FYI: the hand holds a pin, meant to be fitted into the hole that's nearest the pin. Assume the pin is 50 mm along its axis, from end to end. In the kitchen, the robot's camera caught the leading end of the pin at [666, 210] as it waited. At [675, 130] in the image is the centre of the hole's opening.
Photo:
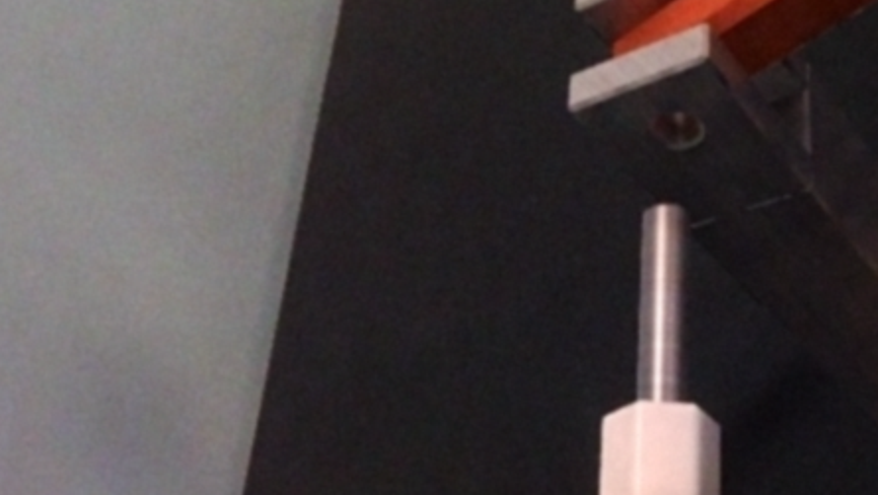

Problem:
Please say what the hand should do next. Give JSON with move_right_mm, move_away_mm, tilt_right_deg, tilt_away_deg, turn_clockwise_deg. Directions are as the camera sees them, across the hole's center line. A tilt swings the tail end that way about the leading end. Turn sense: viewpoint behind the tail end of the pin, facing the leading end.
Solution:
{"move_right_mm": 0.8, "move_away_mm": -5.3, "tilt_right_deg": 0, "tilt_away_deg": -7, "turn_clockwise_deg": 0}
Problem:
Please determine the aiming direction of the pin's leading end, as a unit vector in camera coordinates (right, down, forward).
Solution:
[0.02, -0.94, 0.33]
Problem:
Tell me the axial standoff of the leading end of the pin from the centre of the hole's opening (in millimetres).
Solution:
8.6 mm
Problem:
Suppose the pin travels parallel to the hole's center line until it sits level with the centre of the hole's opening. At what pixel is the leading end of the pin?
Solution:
[668, 155]
